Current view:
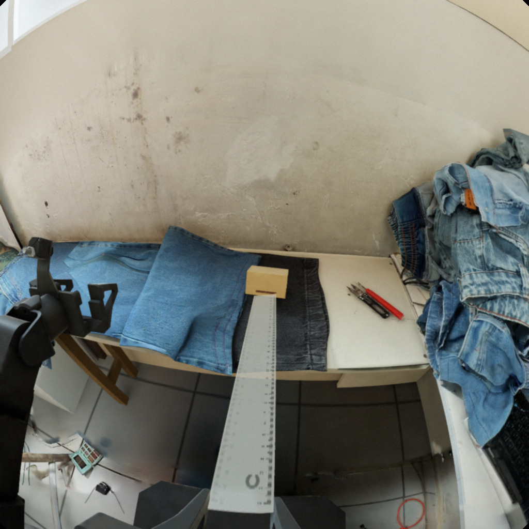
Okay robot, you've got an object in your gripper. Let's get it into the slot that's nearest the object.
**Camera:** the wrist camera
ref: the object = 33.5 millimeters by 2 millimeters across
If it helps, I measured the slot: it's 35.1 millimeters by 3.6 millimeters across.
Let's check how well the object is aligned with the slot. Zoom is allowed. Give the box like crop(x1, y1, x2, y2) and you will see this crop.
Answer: crop(210, 260, 310, 360)
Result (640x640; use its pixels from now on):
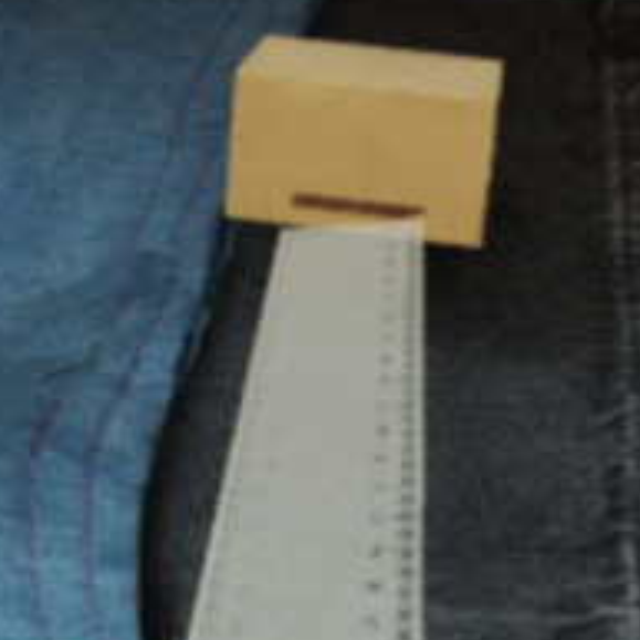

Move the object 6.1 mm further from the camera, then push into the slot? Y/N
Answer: No. Tilt the object's rear end 5° to the left, pivoting on its leading end. Turn it 10° clockwise, as seen from its rear end. Then make that move, and slide it straight in.

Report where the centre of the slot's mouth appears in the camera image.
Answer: x=357, y=207

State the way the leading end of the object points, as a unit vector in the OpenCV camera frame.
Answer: [0.04, -0.24, 0.97]

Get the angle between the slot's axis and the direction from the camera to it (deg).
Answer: 18

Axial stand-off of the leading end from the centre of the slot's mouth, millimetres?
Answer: Can't tell exactly from this far: about 12 to 56 mm. A closer look would settle it.

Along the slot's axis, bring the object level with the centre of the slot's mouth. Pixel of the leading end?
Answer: x=367, y=186
